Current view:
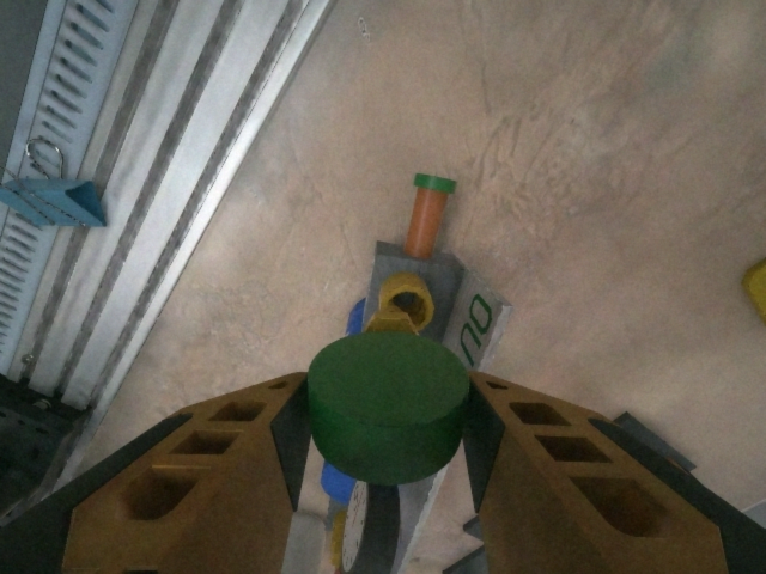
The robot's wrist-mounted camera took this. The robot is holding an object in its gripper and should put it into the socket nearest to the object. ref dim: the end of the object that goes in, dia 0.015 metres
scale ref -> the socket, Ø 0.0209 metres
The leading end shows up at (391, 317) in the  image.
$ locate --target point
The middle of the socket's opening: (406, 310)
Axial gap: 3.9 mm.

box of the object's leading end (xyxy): [377, 304, 404, 329]
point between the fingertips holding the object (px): (387, 382)
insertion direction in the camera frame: [-0.02, -0.38, 0.93]
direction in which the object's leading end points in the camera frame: [0.05, -0.29, 0.95]
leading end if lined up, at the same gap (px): (407, 314)
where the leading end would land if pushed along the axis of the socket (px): (390, 313)
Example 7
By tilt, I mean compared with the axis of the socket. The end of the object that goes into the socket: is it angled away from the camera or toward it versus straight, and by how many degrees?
Away from the camera, 6°
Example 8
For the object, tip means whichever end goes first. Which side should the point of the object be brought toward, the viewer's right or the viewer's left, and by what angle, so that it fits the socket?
The viewer's left, 3°
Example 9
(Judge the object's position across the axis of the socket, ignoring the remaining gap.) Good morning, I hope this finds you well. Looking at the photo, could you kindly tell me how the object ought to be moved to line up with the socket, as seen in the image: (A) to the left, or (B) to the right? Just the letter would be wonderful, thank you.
B
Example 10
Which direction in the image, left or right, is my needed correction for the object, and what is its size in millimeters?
Right, 8.8 mm
